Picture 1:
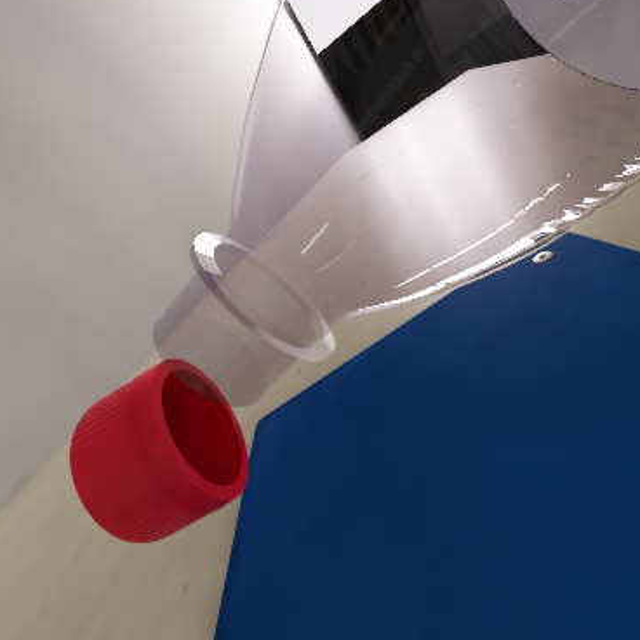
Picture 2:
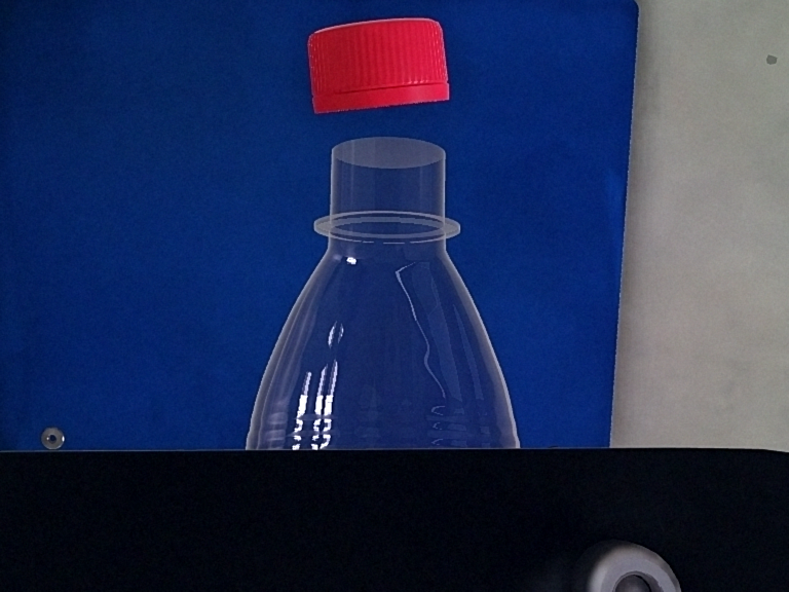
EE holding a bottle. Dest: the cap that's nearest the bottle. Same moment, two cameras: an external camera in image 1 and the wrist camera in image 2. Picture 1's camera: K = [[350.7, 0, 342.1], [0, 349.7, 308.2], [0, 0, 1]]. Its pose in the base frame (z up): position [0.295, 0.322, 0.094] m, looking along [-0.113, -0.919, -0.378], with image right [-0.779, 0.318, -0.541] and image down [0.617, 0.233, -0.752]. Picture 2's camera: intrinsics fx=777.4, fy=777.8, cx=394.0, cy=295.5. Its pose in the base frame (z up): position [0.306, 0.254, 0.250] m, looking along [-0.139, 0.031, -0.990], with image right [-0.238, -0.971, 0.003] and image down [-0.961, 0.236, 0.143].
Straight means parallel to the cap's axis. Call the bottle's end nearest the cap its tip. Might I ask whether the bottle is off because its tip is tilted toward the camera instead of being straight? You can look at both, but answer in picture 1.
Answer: No
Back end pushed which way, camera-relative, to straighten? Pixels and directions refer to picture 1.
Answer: Away from the camera.
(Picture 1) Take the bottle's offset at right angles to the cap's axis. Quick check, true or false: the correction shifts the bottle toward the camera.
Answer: False
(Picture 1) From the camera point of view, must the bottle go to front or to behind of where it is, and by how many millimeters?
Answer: To behind, 4 mm
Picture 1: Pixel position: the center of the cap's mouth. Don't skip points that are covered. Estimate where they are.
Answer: x=205, y=424
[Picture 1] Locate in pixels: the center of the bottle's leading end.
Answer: x=215, y=355
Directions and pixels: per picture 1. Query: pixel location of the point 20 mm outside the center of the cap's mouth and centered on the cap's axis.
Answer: x=288, y=375
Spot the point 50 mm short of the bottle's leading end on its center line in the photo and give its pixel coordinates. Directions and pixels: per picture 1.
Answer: x=396, y=155
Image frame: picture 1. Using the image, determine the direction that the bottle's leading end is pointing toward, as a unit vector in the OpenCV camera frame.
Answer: [-0.68, 0.70, 0.21]
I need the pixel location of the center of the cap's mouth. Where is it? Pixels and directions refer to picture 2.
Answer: x=381, y=106
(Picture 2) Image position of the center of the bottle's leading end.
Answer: x=388, y=153
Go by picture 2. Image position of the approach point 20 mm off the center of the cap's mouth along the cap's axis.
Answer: x=390, y=191
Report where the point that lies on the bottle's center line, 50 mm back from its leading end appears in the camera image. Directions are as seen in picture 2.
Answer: x=384, y=379
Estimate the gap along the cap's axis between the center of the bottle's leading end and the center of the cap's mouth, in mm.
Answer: 10 mm
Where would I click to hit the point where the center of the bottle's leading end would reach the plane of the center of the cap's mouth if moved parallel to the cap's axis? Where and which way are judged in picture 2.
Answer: x=383, y=105
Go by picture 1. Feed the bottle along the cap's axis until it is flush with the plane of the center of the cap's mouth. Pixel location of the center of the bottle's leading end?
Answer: x=169, y=382
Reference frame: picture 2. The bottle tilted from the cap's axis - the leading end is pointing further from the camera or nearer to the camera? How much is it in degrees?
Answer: Further, 19.0°
